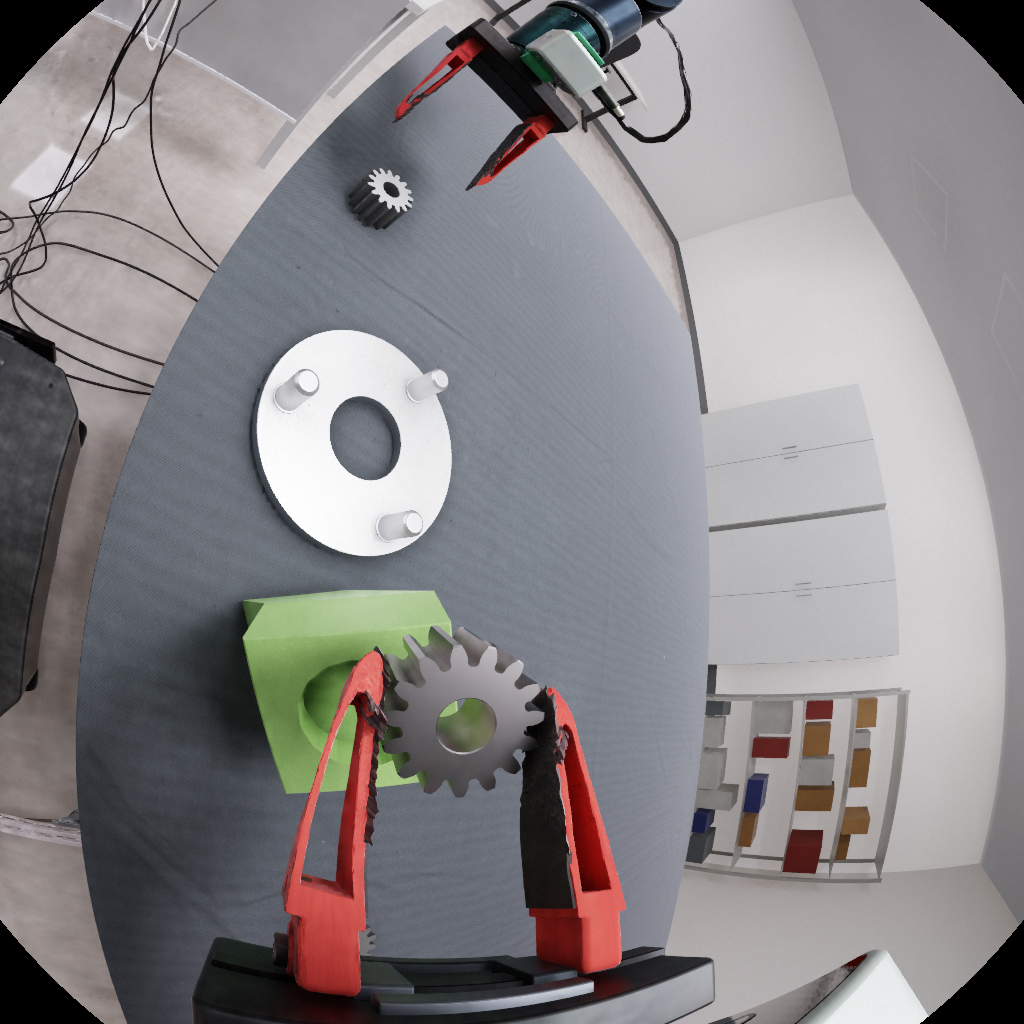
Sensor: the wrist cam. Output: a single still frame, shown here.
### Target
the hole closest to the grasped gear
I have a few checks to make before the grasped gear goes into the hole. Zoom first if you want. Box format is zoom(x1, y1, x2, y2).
zoom(210, 420, 690, 900)
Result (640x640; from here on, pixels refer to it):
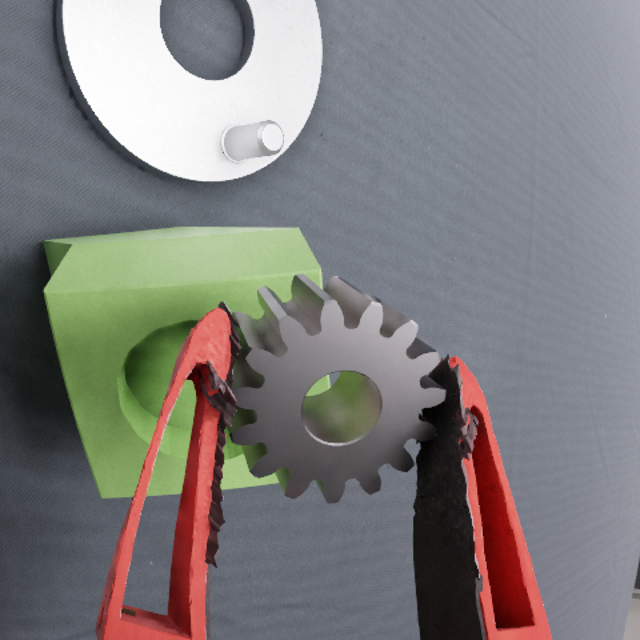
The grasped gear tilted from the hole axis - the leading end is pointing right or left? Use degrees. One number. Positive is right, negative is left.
-5
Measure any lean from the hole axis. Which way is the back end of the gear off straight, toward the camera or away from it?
Toward the camera, by 9°.
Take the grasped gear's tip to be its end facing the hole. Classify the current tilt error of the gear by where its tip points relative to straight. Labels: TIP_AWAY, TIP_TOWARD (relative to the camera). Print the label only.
TIP_AWAY
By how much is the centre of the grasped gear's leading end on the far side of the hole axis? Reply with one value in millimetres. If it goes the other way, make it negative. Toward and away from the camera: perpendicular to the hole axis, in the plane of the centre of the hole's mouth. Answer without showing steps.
-22
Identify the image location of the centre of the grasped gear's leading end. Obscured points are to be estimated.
(309,364)
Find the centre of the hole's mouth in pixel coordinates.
(202,396)
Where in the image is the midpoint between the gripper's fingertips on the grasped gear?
(338,329)
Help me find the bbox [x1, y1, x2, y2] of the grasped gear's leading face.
[215, 273, 398, 447]
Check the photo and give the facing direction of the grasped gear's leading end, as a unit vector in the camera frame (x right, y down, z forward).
[-0.38, 0.05, 0.92]
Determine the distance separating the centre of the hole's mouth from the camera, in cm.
17.3 cm
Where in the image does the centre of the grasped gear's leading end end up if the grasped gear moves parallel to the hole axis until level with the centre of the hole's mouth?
(290,313)
